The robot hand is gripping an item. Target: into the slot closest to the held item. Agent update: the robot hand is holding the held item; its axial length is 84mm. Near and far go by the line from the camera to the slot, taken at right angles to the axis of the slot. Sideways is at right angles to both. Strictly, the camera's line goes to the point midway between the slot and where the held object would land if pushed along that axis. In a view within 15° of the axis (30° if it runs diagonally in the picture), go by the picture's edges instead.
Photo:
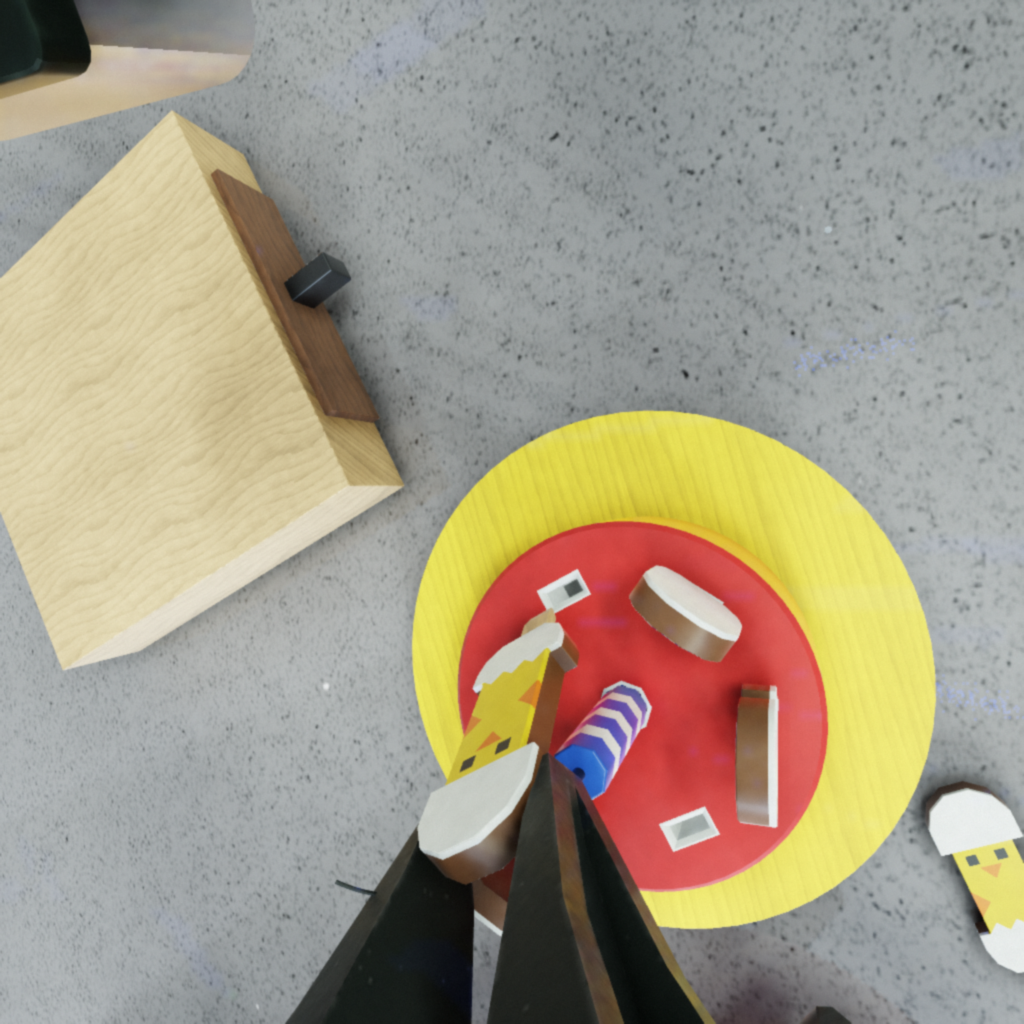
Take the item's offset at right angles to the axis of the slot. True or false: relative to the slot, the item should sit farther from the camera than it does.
False
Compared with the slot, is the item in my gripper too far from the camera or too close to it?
It's too far from the camera.
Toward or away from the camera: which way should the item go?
Toward the camera
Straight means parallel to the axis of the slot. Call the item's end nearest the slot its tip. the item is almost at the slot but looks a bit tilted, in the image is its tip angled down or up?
its tip is angled up.
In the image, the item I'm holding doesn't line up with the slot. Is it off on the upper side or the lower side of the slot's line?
lower
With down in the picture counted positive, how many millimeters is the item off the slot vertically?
2.9 mm
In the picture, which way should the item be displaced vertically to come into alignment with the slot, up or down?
Up
